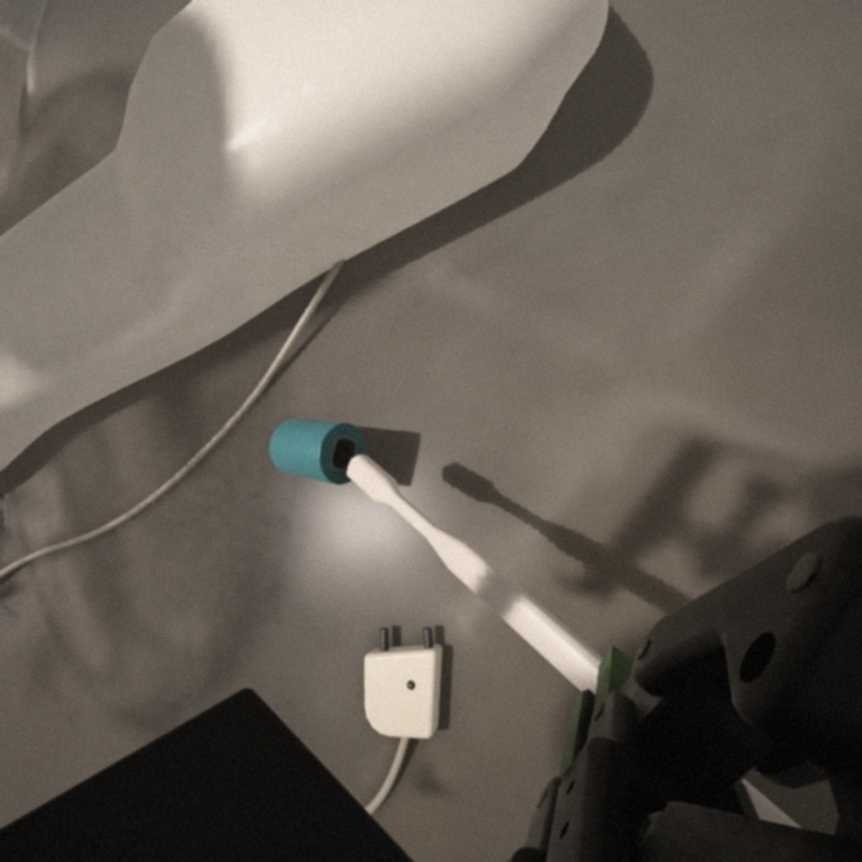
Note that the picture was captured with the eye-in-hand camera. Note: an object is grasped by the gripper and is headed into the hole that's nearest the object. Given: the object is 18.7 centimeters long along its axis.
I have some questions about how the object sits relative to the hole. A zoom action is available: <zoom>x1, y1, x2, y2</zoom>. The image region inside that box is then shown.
<zoom>270, 400, 420, 550</zoom>
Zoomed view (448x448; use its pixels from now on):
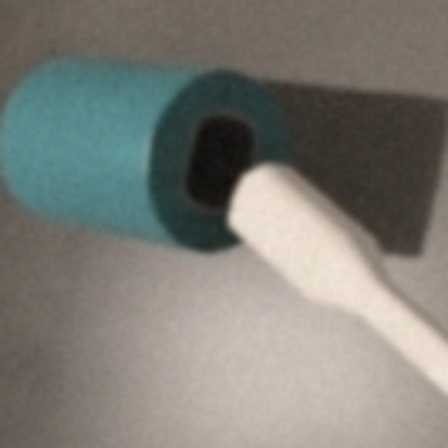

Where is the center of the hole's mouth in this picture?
[221, 161]

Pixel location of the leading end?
[247, 185]

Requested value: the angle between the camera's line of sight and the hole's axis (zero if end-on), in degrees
42°

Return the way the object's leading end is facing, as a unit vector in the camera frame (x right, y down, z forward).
[-0.66, -0.46, 0.59]

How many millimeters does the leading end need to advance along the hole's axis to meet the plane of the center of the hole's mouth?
15.4 mm

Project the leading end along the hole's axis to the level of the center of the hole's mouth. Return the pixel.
[182, 174]

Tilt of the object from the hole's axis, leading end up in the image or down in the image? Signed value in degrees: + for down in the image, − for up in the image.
-24

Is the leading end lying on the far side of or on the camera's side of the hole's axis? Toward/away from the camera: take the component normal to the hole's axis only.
Camera's side
